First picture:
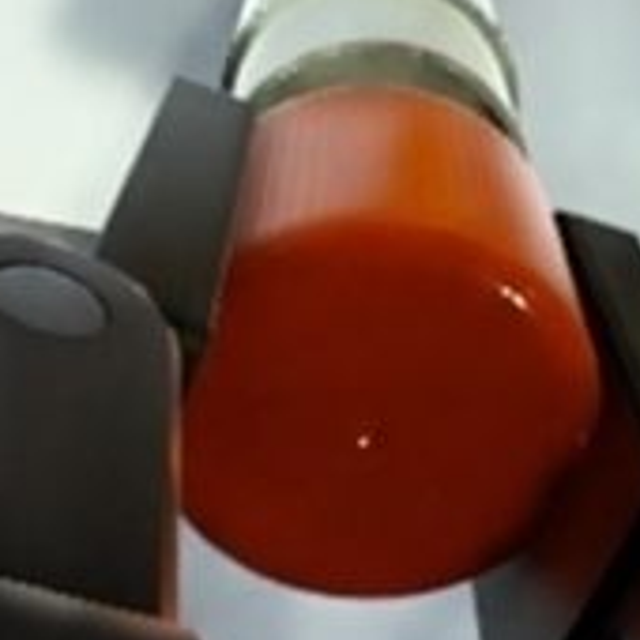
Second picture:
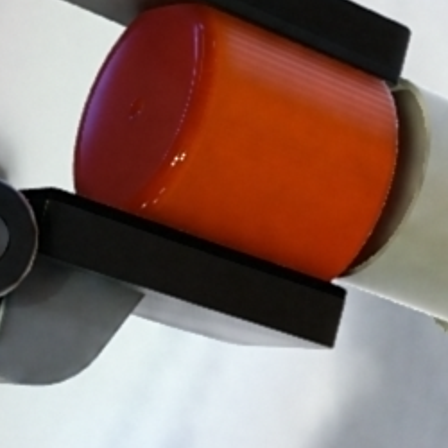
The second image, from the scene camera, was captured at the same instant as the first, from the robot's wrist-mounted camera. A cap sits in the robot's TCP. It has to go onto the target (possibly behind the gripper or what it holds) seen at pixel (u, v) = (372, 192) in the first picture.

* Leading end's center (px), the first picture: x=369, y=257
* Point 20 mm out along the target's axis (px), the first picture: x=376, y=314
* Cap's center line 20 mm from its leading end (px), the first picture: x=370, y=396
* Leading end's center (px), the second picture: x=322, y=182
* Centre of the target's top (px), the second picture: x=362, y=176
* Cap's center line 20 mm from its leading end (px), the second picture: x=171, y=123
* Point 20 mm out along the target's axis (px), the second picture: x=212, y=115
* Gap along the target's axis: 2.1 mm
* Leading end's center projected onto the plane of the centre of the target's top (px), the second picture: x=337, y=188
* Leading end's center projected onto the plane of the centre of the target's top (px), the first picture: x=369, y=246
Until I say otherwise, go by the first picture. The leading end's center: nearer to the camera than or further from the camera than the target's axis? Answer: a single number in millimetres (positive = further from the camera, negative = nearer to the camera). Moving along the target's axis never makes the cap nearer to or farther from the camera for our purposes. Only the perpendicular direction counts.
4.4
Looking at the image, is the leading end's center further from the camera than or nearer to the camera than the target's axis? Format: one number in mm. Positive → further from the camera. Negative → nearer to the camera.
4.4
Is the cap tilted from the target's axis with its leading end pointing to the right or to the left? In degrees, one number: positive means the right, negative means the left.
0
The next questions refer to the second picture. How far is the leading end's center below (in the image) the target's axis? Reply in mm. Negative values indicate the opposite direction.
2.3
